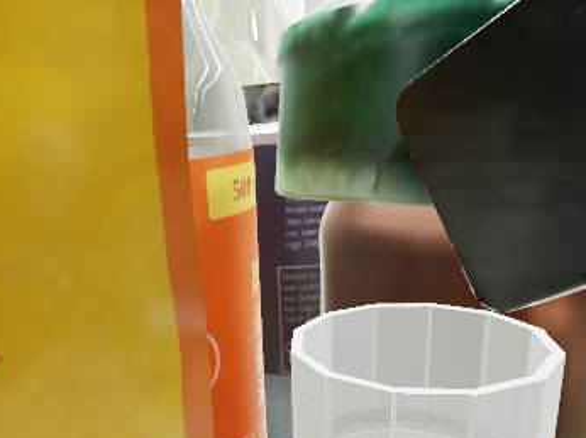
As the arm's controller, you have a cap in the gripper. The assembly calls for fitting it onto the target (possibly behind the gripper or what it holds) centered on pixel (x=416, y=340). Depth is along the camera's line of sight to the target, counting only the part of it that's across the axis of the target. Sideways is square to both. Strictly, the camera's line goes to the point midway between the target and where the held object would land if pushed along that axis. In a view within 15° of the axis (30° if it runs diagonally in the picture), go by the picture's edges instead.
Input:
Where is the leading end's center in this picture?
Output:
(435, 199)
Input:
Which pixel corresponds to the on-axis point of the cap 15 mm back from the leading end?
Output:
(450, 69)
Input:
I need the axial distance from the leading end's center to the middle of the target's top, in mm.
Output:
19
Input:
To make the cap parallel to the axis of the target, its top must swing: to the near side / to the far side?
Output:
near side
